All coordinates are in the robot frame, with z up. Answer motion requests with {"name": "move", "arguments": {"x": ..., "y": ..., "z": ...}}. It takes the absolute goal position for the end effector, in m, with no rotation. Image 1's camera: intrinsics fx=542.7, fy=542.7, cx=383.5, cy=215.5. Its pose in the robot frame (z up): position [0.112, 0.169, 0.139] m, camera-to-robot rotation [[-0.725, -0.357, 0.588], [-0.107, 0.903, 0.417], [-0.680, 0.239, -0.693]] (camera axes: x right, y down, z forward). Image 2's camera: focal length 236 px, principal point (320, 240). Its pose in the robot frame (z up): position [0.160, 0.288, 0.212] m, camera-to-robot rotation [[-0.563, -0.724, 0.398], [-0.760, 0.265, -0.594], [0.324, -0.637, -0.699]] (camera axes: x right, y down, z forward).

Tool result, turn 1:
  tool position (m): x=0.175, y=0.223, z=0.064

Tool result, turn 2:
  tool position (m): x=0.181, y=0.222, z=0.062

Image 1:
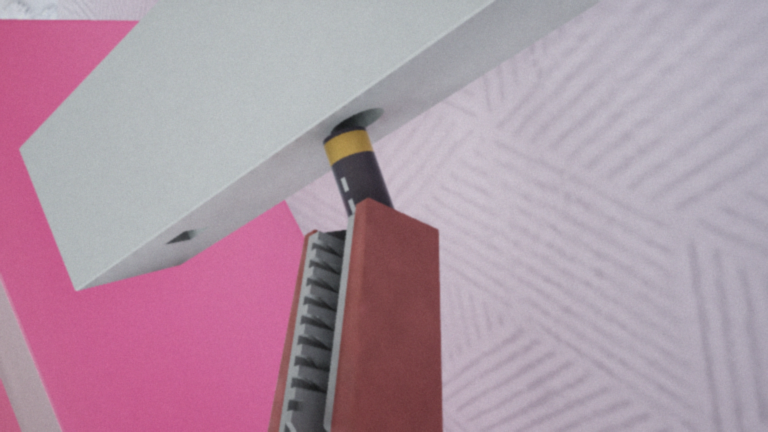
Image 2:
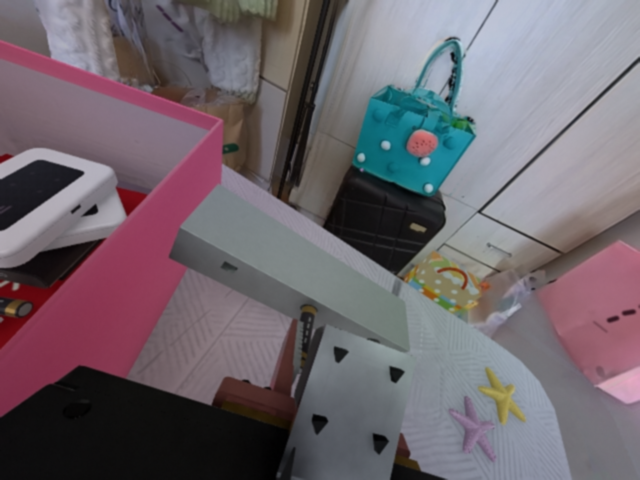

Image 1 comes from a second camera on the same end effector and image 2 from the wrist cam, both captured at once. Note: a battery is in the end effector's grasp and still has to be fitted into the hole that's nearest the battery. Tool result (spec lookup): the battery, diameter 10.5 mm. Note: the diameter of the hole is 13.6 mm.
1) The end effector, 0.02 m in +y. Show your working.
Now at x=0.181, y=0.222, z=0.062
Move by x=0.000, y=0.020, z=0.000
x: 0.181 + 0.000 = 0.181
y: 0.222 + 0.020 = 0.242
z: 0.062 + 0.000 = 0.062
Final answer: {"name": "move", "arguments": {"x": 0.181, "y": 0.242, "z": 0.062}}
